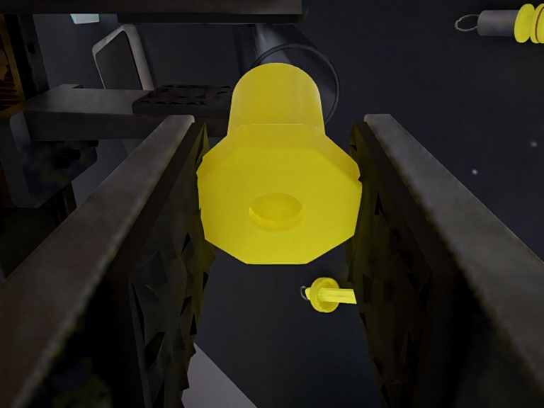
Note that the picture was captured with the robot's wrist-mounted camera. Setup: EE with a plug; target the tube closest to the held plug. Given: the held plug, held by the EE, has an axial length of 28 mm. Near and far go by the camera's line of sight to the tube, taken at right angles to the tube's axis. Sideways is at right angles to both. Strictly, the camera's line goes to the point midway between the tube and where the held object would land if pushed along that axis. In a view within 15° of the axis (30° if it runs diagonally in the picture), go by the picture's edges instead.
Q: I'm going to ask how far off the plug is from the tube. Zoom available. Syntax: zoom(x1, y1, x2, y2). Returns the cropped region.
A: zoom(100, 0, 410, 310)
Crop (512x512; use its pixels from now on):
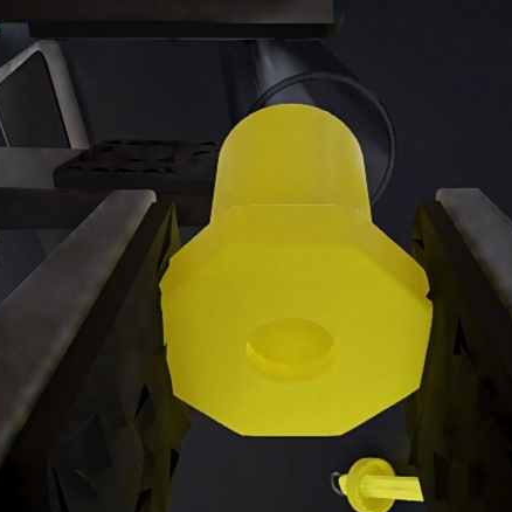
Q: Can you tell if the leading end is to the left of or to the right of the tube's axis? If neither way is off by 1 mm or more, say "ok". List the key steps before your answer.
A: Leading end at [290, 168], tube at [317, 156]
Gap along the axis ≈ 4.3 mm
Pushed straight in, it lands at [287, 158]
Its miss has a component of 28.3 px to the left
Scale that way ≈ 8.71 px/mm
Offset = 28.3 / 8.71 = 3.2 mm
=> left
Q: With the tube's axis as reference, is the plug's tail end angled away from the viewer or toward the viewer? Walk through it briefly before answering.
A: Leading end at [290, 168]
20 mm back along its center line: [291, 287]
If it were straight, that would be at [314, 229]
The difference has a component of 47.1 px away from the viewer
At about 10.26 px/mm, that's 47.1 / 10.26 = 4.6 mm
Its tail end leans asin(4.6 / 20) = 13° that way, so its leading end points toward the viewer
=> away
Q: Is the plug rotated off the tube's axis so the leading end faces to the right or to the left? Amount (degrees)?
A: right, 12 degrees
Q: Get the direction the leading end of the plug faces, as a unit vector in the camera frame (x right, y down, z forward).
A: [0.01, -0.70, 0.71]
